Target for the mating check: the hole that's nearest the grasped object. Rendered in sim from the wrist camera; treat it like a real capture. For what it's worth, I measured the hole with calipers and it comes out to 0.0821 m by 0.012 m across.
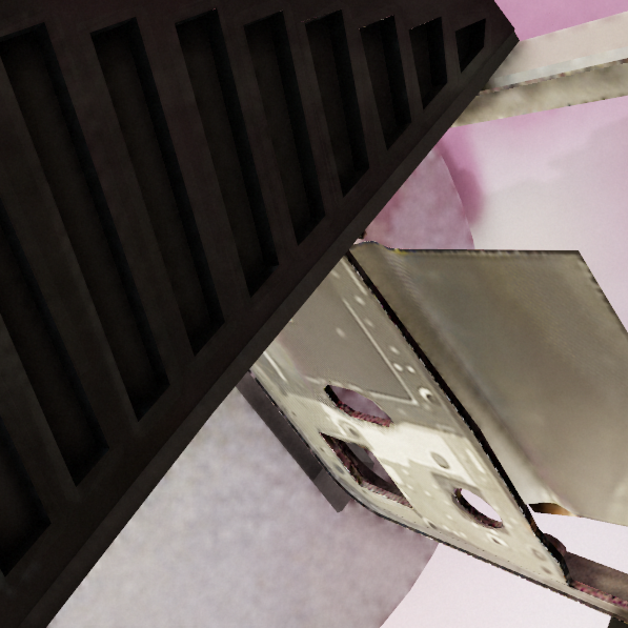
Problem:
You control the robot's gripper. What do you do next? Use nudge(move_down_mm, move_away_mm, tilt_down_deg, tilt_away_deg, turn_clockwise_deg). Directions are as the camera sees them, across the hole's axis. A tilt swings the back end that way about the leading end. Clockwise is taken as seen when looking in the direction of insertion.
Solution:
nudge(-3.3, -2.1, -6, 1, 1)
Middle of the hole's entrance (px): (226, 322)
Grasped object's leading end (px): (245, 341)
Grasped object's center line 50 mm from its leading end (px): (458, 381)
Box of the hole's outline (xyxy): [46, 110, 375, 515]
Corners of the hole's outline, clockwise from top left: (46, 153), (100, 110), (375, 464), (339, 515)
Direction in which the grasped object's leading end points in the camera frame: [-0.50, 0.03, 0.87]
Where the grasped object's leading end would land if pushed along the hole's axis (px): (237, 341)
